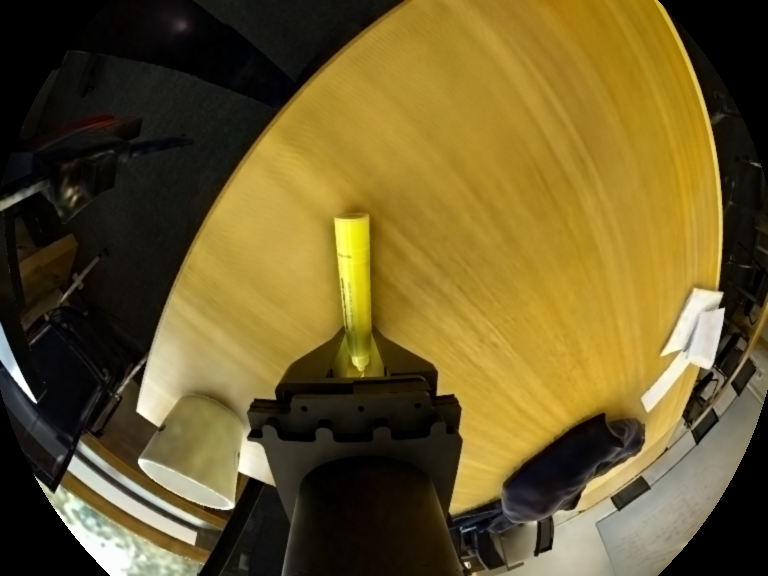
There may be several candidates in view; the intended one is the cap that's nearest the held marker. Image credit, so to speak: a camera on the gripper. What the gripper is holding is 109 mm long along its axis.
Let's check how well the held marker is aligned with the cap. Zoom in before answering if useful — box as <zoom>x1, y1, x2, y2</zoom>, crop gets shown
<zoom>320, 330, 420, 430</zoom>
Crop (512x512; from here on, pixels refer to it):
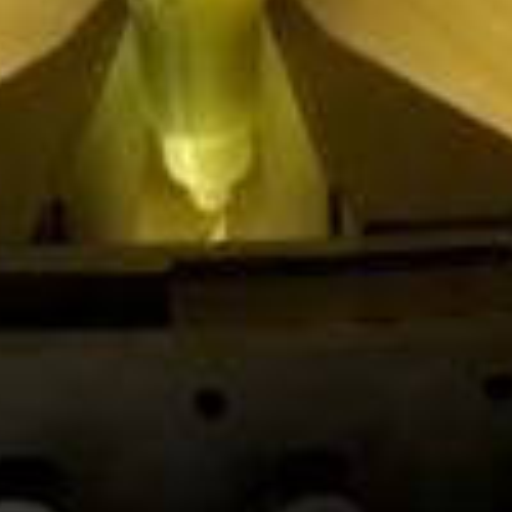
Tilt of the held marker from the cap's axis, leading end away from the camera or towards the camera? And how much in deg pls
towards, 1°
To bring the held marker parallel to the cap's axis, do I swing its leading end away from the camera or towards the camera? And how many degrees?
away, 1°
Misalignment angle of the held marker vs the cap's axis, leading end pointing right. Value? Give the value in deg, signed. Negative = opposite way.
0
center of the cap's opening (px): (167,215)
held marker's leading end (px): (212,207)
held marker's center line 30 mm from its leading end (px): (198,38)
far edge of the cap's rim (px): (164,184)
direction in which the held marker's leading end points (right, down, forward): [0.01, 0.89, 0.45]
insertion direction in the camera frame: [0.01, 0.89, 0.46]
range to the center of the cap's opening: 19.9 cm
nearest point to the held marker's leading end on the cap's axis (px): (166,211)
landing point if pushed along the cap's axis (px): (212,210)
